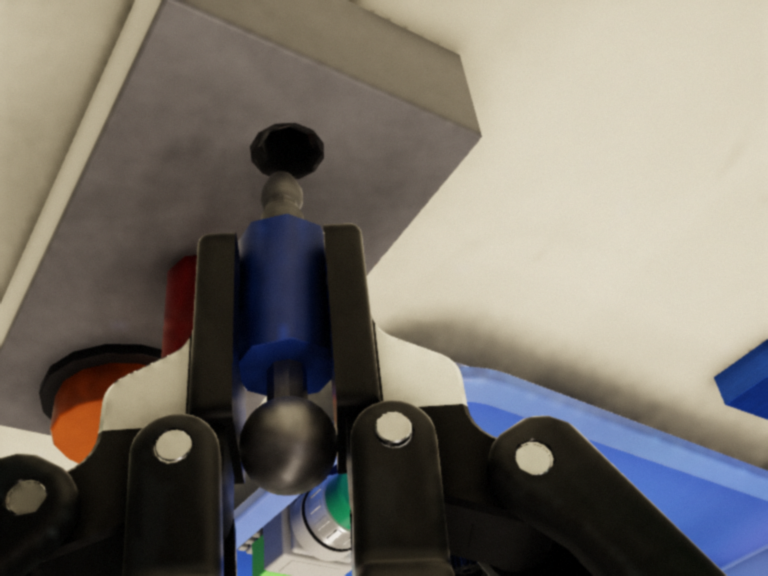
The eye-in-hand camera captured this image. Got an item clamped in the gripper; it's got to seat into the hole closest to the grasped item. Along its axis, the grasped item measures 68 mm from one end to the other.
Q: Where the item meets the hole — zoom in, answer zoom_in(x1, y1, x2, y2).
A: zoom_in(150, 80, 390, 320)
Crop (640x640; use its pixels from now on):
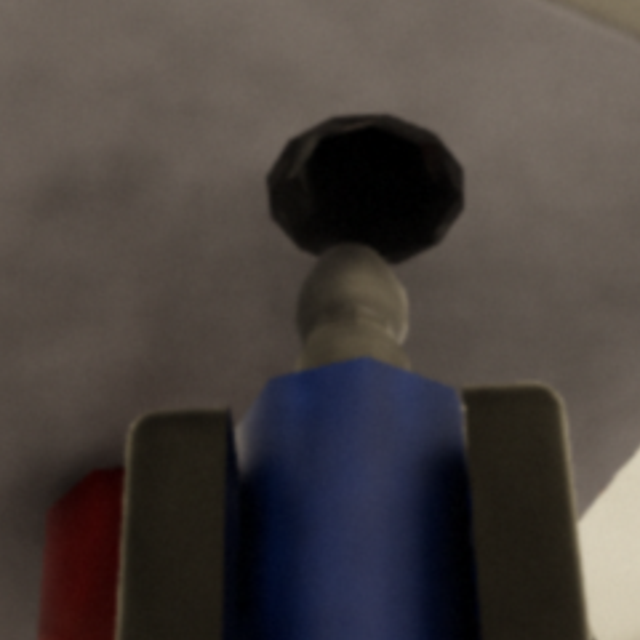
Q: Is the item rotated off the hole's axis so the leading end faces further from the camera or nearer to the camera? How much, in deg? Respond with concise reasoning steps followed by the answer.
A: Leading end at (350, 266)
30 mm back along its center line: (358, 576)
If it were straight, that would be at (363, 574)
The difference has a component of 1.9 px further from the camera
At about 10.07 px/mm, that's 1.9 / 10.07 = 0.2 mm
Its rear end leans asin(0.2 / 30) = 0° that way
Final answer: 0°
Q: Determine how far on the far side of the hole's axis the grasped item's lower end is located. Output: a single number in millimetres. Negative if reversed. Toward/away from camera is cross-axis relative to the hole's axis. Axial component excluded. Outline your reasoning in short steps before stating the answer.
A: Leading end at (350, 266), hole at (366, 192)
Gap along the axis ≈ 11.2 mm
Pushed straight in, it lands at (346, 168)
Its miss has a component of 24.7 px nearer to the camera
Scale that way ≈ 10.15 px/mm
Offset = 24.7 / 10.15 = 2.4 mm
Final answer: -2.4
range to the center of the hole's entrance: 18.9 cm
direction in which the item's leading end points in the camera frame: [-0.09, -0.75, 0.65]
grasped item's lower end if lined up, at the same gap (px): (371, 290)
